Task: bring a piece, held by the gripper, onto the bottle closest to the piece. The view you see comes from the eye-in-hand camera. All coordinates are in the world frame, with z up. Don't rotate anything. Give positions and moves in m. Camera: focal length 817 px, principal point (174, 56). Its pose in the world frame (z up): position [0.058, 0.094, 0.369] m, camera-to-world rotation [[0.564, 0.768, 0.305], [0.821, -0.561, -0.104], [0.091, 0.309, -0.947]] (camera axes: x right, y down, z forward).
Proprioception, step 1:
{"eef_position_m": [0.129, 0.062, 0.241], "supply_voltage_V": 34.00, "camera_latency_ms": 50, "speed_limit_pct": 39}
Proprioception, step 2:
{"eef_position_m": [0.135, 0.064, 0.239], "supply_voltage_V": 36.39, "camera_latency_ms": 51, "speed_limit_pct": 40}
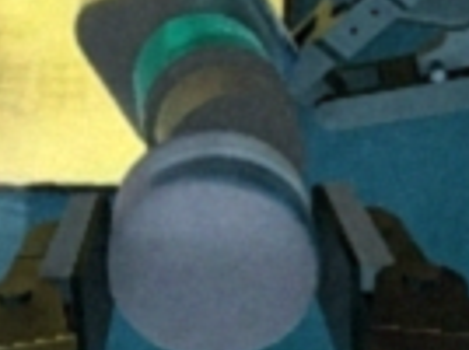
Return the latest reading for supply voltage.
36.39 V
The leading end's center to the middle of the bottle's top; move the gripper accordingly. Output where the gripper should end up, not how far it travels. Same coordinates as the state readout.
[0.135, 0.073, 0.225]
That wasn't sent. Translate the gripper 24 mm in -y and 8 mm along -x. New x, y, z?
[0.127, 0.040, 0.239]
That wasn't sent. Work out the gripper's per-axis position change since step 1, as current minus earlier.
[0.006, 0.002, -0.002]
